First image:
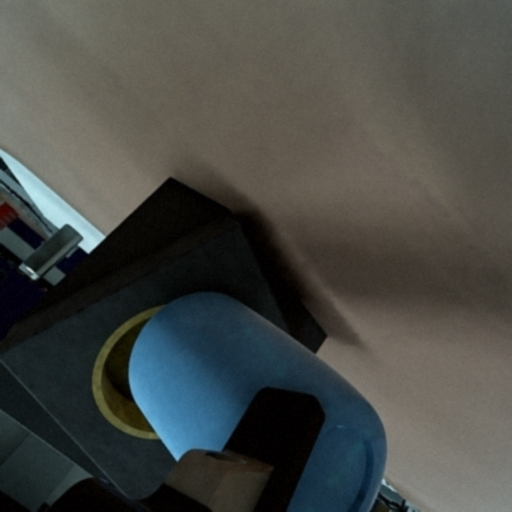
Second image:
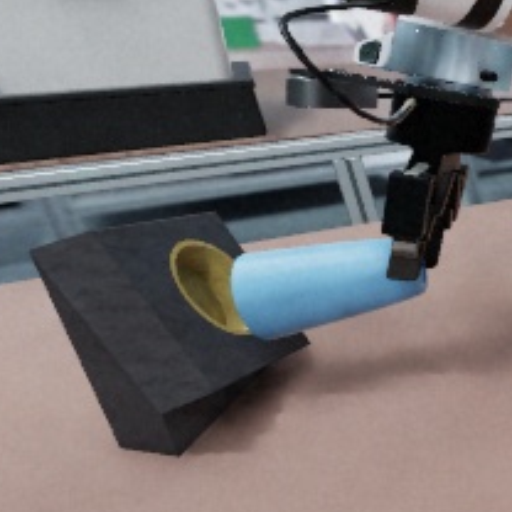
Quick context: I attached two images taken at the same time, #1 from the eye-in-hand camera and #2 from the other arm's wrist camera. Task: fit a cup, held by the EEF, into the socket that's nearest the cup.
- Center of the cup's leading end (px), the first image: [200, 359]
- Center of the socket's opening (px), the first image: [175, 374]
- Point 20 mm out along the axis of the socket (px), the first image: [180, 394]
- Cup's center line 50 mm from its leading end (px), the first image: [241, 398]
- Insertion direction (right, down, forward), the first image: [-0.33, -0.27, 0.90]
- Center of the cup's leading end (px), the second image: [257, 297]
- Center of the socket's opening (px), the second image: [220, 287]
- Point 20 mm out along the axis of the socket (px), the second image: [249, 276]
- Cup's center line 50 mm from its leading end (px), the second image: [333, 282]
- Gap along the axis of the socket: 12.6 mm
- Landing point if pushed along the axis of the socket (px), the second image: [239, 304]
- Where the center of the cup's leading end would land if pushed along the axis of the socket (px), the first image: [196, 348]
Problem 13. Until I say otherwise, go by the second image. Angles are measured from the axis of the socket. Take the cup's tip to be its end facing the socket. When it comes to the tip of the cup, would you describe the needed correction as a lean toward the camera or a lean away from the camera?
Away
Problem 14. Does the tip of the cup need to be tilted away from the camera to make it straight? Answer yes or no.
yes
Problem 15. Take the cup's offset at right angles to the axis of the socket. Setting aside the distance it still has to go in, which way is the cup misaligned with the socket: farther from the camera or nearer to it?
Farther
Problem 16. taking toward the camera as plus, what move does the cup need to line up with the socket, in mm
+7.4 mm
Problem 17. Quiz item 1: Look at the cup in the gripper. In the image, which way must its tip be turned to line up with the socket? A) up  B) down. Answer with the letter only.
B
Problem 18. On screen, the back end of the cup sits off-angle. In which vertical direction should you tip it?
Up
